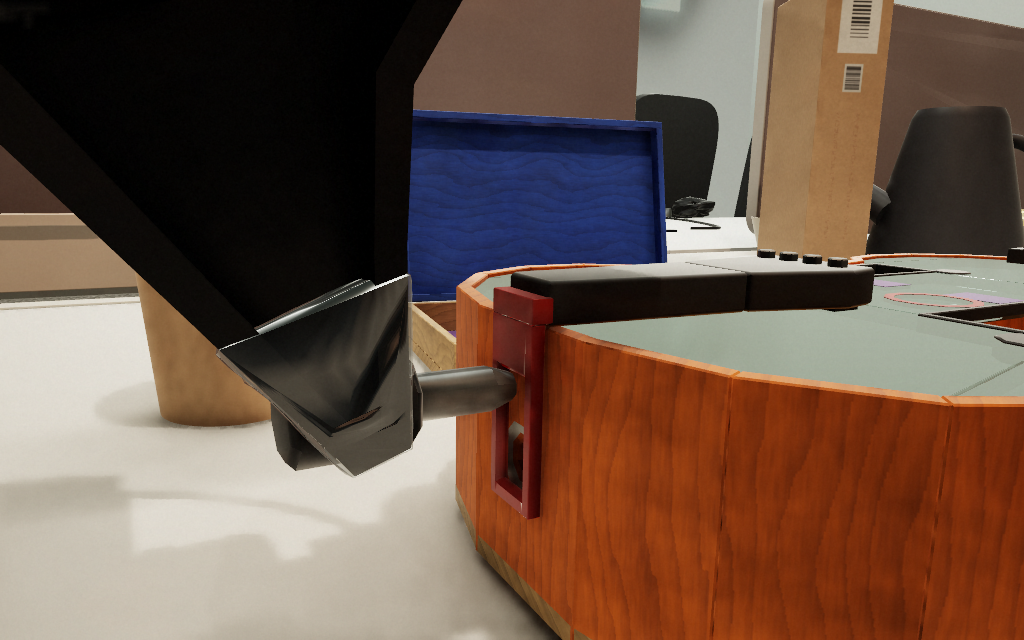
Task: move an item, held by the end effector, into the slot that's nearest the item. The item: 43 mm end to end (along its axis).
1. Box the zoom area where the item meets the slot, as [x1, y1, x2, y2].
[310, 170, 670, 530]
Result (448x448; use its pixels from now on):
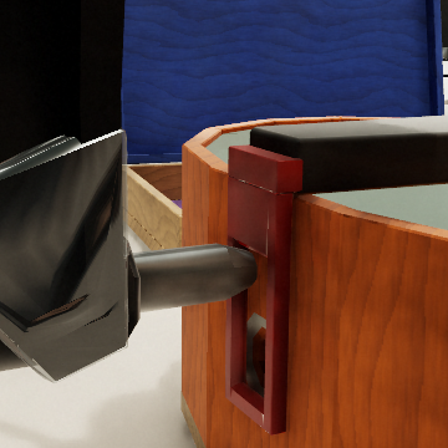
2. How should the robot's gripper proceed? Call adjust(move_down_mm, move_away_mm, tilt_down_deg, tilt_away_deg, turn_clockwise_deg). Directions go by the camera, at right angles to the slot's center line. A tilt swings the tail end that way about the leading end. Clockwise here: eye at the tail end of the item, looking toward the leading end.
adjust(8.6, 7.1, 1, 1, 0)
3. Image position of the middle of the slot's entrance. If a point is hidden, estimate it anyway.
(248, 324)
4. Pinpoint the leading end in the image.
(250, 267)
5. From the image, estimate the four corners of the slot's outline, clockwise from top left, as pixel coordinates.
(234, 242), (265, 257), (262, 408), (232, 384)
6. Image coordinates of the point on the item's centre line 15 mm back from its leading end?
(160, 279)
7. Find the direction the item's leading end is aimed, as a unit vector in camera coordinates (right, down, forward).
[0.87, -0.07, 0.49]
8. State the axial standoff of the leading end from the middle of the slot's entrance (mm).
2 mm
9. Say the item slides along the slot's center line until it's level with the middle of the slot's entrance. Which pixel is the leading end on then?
(260, 266)
